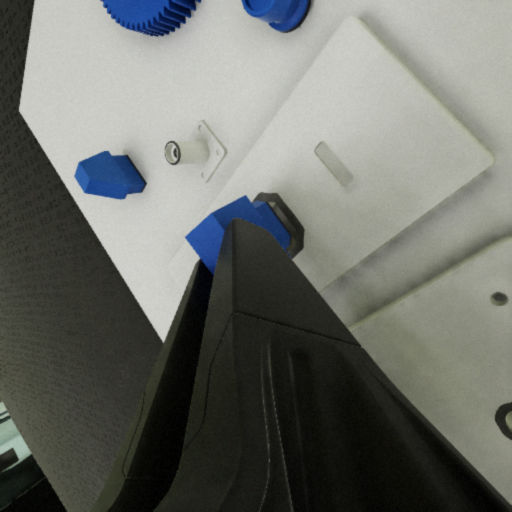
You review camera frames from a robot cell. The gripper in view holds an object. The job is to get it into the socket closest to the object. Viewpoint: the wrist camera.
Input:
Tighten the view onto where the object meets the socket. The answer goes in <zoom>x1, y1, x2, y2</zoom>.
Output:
<zoom>230, 140, 370, 280</zoom>
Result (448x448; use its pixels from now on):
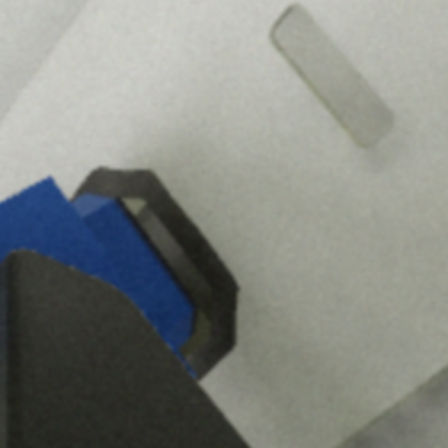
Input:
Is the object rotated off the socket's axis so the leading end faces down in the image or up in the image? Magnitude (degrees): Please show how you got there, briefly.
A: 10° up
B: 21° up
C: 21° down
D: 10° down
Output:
Leading end at (130, 271)
10 mm back along its center line: (80, 308)
If it were straight, that would be at (66, 291)
The difference has a component of 20.5 px down in the image
At about 11.32 px/mm, that's 20.5 / 11.32 = 1.8 mm
Its rear end leans asin(1.8 / 10) = 10° that way, so its leading end points up in the image
Answer: A
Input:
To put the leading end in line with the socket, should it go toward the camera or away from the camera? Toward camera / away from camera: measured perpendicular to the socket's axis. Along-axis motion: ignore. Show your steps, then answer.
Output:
Leading end at (130, 271), socket at (148, 273)
Gap along the axis ≈ 7.5 mm
Pushed straight in, it lands at (172, 257)
Its miss has a component of 27.7 px toward the camera
Scale that way ≈ 8.09 px/mm
Offset = 27.7 / 8.09 = 3.4 mm
Answer: away
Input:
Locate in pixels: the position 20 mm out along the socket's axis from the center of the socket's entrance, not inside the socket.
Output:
(23, 314)
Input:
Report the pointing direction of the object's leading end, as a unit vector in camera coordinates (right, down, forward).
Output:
[0.48, -0.40, 0.78]
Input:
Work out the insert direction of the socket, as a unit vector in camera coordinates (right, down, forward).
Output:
[0.60, -0.25, 0.76]
